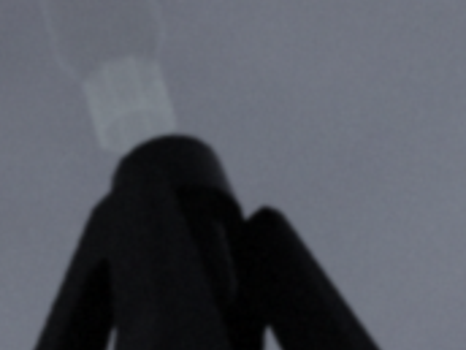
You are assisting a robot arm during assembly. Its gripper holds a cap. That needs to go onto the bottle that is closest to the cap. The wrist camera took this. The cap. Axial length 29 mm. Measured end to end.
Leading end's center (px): [167, 181]
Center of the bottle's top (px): [136, 129]
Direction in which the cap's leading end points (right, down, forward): [-0.23, -0.57, 0.79]
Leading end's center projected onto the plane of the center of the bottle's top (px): [149, 125]

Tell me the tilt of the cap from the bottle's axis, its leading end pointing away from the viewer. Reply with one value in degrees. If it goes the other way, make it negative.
21

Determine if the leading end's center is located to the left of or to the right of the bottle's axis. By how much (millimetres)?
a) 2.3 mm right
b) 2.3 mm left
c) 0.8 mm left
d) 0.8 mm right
a

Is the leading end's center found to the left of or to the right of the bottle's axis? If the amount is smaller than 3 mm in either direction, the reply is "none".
none
